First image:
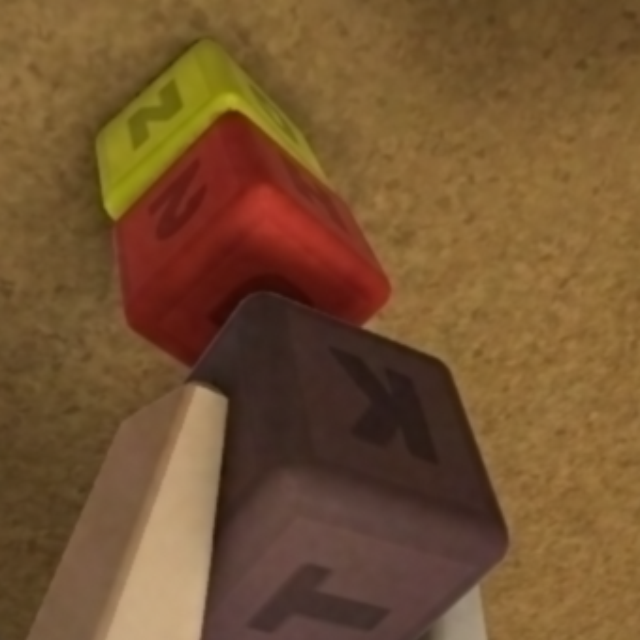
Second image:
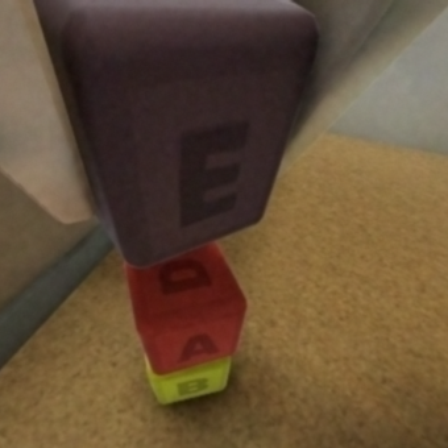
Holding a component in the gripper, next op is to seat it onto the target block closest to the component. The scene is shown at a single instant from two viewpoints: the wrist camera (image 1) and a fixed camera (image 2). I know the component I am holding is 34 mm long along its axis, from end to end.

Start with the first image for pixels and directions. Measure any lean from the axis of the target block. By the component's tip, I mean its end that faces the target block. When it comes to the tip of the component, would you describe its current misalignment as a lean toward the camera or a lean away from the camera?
Toward
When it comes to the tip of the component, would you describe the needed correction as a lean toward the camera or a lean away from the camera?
Away
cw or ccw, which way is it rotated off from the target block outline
ccw
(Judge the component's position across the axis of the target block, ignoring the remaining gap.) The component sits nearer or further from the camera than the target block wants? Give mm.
Nearer, 1.6 mm.
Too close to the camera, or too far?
Too close.
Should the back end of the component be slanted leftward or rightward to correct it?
It should be slanted rightward.
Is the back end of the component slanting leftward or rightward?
It slants leftward.
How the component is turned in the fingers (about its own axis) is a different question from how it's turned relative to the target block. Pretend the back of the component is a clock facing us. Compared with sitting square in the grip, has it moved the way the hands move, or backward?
It has moved backward, 6°.
